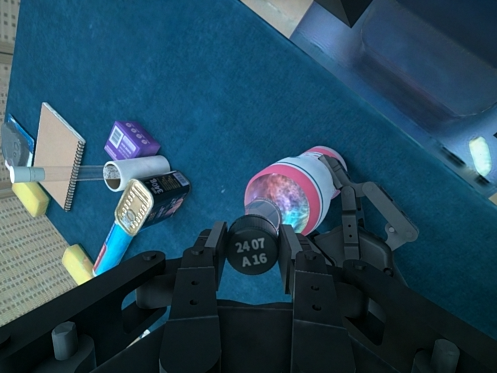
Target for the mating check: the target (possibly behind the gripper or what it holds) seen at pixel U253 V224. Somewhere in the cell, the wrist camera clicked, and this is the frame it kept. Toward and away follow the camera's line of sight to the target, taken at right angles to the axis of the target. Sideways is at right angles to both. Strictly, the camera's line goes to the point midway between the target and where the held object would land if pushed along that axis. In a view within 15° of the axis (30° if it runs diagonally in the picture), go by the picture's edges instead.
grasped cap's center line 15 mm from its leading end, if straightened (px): (240, 247)
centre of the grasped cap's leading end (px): (252, 237)
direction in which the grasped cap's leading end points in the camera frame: [0.02, -0.25, 0.97]
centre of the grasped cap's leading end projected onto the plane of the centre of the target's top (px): (257, 233)
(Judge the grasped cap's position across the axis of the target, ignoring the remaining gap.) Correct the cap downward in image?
No
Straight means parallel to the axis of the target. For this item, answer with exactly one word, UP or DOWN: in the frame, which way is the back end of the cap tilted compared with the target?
DOWN
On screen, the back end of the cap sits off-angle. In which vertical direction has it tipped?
Down
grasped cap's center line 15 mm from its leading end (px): (252, 249)
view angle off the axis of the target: 34 degrees
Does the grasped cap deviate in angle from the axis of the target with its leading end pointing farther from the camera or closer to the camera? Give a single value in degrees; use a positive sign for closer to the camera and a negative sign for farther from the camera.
-19
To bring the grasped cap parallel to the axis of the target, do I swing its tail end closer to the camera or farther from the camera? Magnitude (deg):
farther, 19 degrees
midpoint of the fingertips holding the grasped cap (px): (252, 242)
